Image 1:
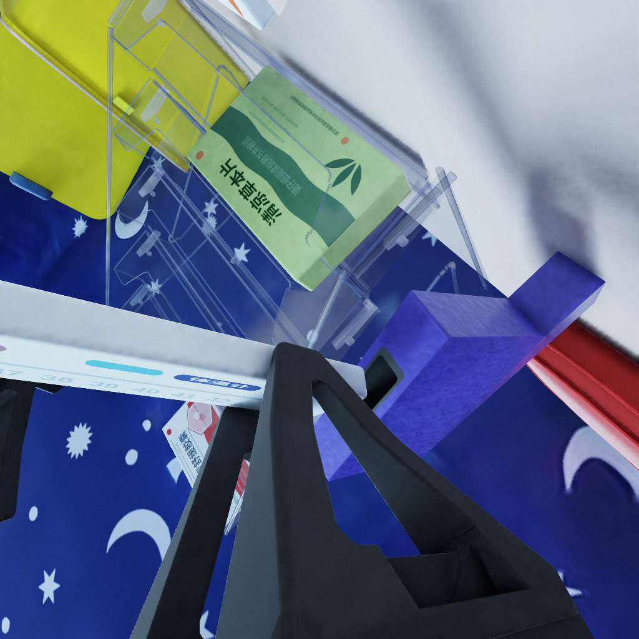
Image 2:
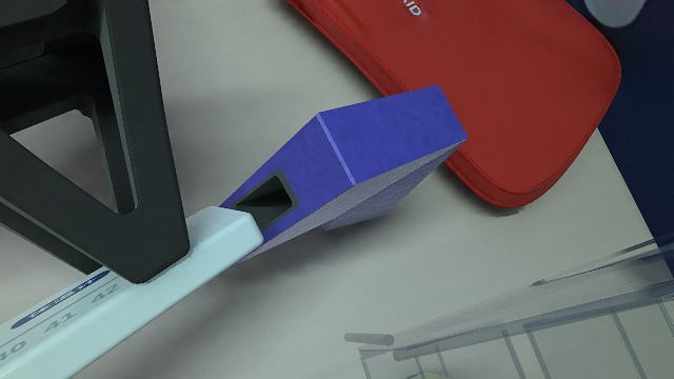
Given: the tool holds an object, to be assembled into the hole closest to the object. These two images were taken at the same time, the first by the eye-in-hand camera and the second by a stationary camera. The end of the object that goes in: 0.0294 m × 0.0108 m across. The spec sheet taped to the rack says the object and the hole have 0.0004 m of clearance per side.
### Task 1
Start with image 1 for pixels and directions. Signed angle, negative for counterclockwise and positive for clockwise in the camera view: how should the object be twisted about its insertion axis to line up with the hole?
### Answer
-21.6°
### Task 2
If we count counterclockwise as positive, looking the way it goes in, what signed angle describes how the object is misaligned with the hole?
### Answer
-21.6°
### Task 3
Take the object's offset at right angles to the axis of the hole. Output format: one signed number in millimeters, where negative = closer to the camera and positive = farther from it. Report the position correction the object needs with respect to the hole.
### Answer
-2
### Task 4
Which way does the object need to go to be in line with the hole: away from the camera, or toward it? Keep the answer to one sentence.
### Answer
It needs to go toward the camera.
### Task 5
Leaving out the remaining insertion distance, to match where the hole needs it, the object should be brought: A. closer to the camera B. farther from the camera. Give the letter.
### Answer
A
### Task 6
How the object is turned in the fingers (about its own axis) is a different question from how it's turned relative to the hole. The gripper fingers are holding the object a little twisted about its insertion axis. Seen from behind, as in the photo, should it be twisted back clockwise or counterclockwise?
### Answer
Counterclockwise
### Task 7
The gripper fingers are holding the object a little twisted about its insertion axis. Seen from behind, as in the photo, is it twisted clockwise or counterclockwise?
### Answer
Clockwise
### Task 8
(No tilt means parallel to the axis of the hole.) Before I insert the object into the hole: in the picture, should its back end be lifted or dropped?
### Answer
Dropped
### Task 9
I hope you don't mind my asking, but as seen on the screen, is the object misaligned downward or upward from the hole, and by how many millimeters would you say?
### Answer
Upward, 1 mm
